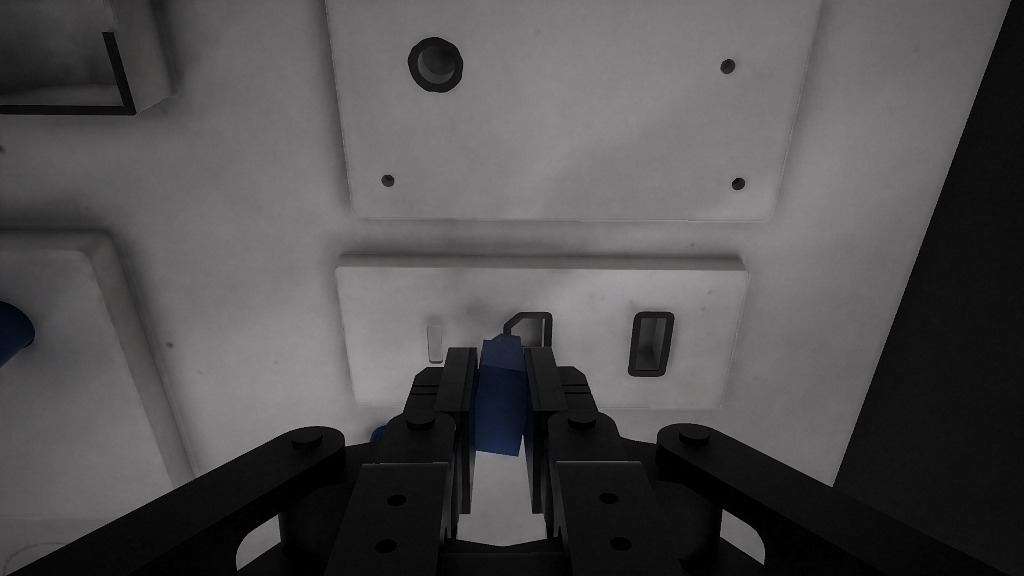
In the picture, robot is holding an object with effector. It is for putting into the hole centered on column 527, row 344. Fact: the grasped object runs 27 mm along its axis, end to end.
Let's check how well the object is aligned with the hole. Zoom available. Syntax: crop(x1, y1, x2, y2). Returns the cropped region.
crop(380, 180, 680, 480)
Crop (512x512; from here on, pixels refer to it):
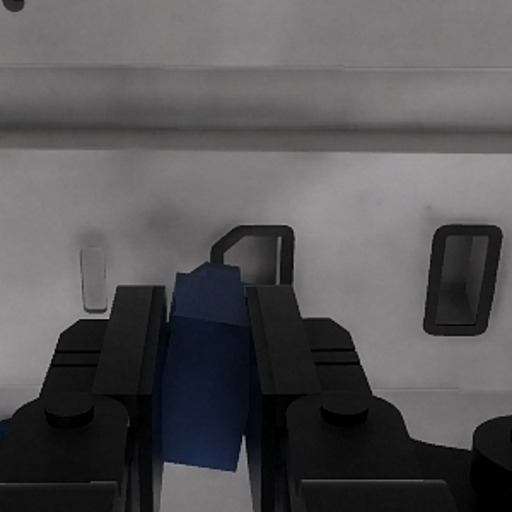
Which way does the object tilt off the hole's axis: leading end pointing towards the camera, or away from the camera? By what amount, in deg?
Away, 15 degrees
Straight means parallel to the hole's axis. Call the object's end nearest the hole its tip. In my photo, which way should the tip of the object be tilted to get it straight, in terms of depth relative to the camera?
Toward the camera
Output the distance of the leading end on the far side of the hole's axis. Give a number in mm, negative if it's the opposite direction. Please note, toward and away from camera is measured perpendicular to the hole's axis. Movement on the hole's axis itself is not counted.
-8.7
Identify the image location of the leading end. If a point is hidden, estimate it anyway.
x=204, y=315
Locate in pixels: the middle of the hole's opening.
x=251, y=280
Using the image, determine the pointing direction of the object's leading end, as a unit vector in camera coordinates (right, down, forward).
[-0.02, -0.28, 0.96]
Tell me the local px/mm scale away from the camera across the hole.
4.7
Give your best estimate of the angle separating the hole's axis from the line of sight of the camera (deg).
36 degrees
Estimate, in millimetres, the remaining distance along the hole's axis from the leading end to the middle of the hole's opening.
21.6 mm
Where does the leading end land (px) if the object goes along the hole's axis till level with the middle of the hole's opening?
x=207, y=238
